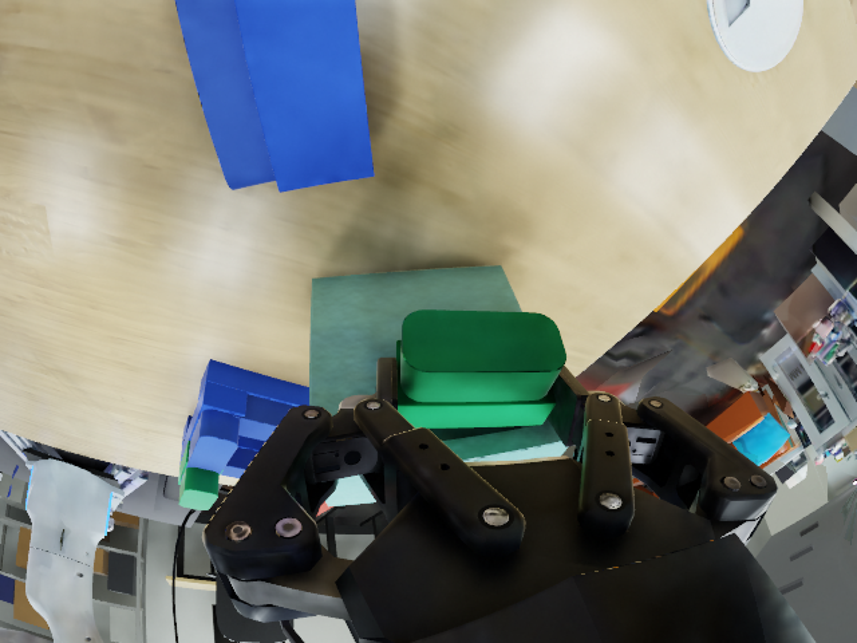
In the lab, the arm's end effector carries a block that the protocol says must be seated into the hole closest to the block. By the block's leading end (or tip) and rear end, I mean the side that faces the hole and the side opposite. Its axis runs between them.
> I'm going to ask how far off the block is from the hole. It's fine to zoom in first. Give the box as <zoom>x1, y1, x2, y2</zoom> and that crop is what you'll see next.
<zoom>280, 250, 590, 560</zoom>
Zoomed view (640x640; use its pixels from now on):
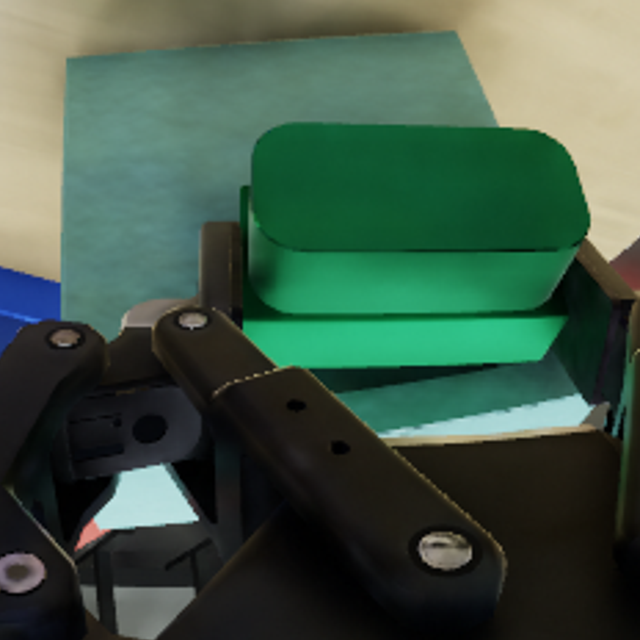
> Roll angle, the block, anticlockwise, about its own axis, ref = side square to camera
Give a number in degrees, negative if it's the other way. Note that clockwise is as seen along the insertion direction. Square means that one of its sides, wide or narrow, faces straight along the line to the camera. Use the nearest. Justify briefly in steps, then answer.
Across its leading end, its midline runs from (238, 299) to (528, 297)
Square to the camera, that would run from (248, 253) to (529, 343)
So it's rolled about 21° anticlockwise
So: 21
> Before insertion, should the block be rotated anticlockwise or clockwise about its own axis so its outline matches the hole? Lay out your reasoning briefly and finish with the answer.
Across its leading end, its midline runs from (238, 299) to (528, 297)
Matched to the hole, that would run from (239, 317) to (524, 281)
So it's rolled about 8° clockwise
So: Anticlockwise
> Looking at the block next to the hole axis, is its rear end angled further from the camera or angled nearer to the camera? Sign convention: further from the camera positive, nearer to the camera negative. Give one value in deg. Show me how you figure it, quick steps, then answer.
Leading end at (388, 299)
30 mm back along its center line: (415, 216)
If it were straight, that would be at (412, 214)
The difference has a component of 1.2 px nearer to the camera
At about 4.33 px/mm, that's 1.2 / 4.33 = 0.3 mm
Its rear end leans asin(0.3 / 30) = 1° that way, so its leading end points further from the camera
So: -1
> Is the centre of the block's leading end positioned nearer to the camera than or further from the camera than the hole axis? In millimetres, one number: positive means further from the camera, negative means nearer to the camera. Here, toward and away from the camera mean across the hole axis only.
1.9
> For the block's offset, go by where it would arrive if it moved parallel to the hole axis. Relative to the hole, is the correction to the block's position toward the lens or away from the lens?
Toward the lens
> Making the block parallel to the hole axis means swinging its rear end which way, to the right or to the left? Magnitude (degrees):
Left, 1 degree
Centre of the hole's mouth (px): (374, 313)
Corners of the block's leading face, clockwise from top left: (238, 237), (515, 238), (542, 360), (238, 367)
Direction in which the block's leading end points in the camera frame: [-0.08, 0.65, 0.75]
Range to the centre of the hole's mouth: 17.5 cm
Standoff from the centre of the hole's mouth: 3.6 mm
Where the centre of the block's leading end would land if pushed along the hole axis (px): (386, 308)
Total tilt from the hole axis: 1 degree
